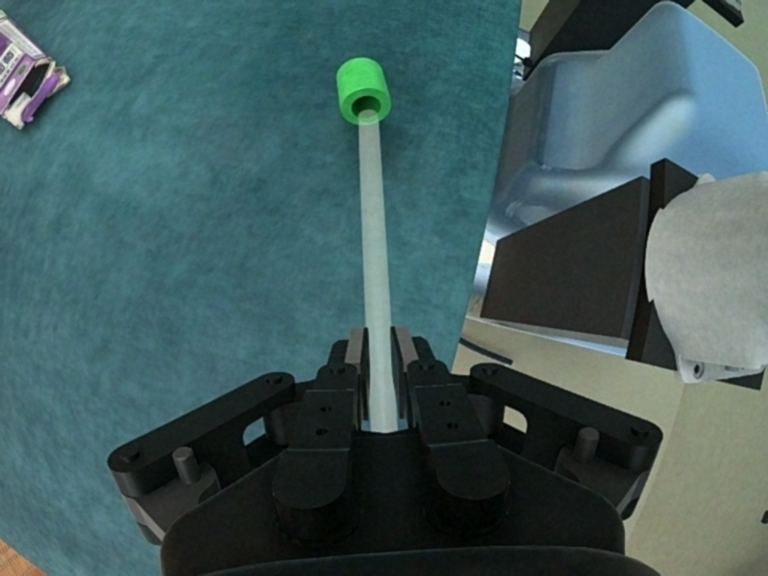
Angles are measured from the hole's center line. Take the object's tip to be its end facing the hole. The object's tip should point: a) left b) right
a

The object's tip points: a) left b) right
b

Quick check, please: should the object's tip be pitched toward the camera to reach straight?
No

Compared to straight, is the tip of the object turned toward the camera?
Yes

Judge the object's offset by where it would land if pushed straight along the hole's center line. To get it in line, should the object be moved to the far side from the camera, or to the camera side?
To the camera side, 4 mm.
